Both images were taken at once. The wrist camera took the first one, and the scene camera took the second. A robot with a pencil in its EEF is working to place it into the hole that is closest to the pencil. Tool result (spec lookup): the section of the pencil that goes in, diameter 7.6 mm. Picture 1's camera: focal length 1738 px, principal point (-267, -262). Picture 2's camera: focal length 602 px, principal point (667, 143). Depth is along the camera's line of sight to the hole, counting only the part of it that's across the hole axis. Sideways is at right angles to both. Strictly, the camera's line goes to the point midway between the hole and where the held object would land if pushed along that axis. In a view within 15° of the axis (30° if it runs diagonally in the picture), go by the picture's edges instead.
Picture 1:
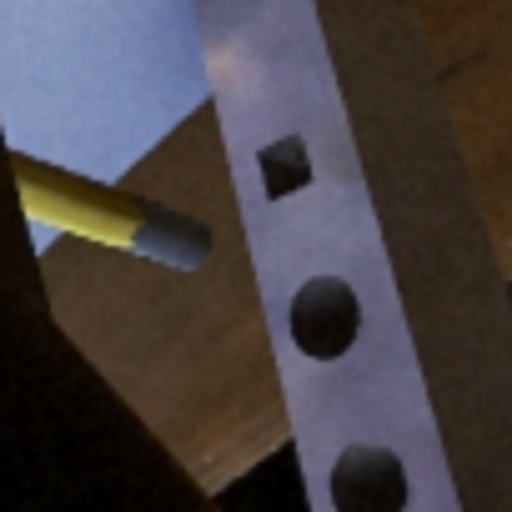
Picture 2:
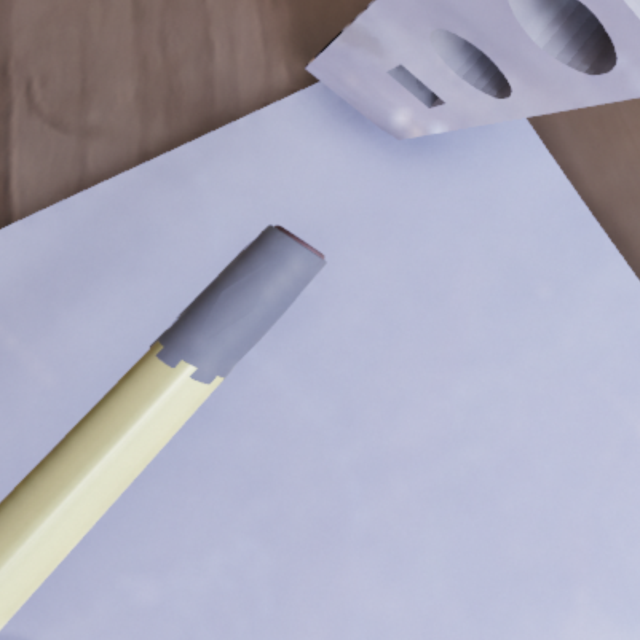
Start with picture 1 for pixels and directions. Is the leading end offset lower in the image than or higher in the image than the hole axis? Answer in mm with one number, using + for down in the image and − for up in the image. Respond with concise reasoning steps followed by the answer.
Leading end at (193, 245), hole at (323, 317)
Gap along the axis ≈ 26.8 mm
Pushed straight in, it lands at (318, 288)
Its miss has a component of 24.9 px up in the image
Scale that way ≈ 7.09 px/mm
Offset = 24.9 / 7.09 = 3.5 mm
=> -3.5
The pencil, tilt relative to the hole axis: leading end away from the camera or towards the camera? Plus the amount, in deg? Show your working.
Leading end at (193, 245)
20 mm back along its center line: (93, 209)
If it were straight, that would be at (92, 209)
The difference has a component of 1.6 px towards the camera
At about 5.52 px/mm, that's 1.6 / 5.52 = 0.3 mm
Its back end leans asin(0.3 / 20) = 1° that way, so its leading end points away from the camera
=> away, 1°
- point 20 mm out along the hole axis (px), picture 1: (231, 285)
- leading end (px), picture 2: (302, 240)
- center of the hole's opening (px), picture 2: (470, 65)
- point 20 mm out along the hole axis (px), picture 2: (356, 193)
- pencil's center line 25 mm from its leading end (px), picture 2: (95, 462)
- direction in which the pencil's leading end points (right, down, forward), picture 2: [0.50, -0.75, 0.44]
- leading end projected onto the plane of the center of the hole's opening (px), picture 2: (457, 68)
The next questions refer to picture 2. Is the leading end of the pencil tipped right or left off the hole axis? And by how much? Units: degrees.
right, 1°
